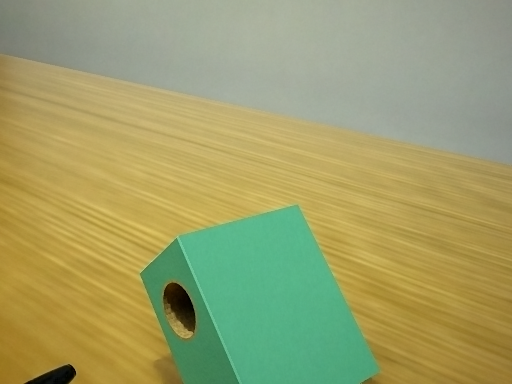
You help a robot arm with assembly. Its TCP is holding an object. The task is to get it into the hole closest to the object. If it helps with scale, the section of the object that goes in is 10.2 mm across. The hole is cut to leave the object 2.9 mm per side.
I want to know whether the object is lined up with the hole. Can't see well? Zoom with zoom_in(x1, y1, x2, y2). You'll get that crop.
zoom_in(0, 114, 270, 384)
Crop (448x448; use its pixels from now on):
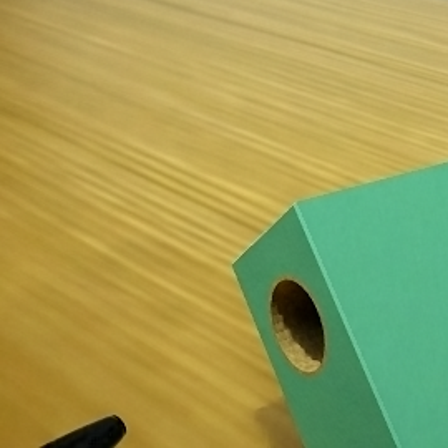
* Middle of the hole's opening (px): [296, 325]
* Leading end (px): [121, 423]
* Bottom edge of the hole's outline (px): [312, 371]
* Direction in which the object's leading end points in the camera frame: [0.58, -0.35, 0.73]
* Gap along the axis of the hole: 33.0 mm
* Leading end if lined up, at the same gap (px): [110, 392]
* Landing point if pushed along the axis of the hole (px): [307, 352]
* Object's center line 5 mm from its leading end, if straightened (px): [88, 435]

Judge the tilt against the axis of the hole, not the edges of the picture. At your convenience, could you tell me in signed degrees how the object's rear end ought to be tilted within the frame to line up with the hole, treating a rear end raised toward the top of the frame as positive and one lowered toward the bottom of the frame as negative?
+14°

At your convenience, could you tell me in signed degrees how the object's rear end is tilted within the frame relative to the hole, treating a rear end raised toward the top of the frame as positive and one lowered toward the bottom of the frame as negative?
-14°

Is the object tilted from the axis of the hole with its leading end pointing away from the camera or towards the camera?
Away

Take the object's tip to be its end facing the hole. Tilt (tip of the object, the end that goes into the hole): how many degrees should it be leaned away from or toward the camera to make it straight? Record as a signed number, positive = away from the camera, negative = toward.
-7°
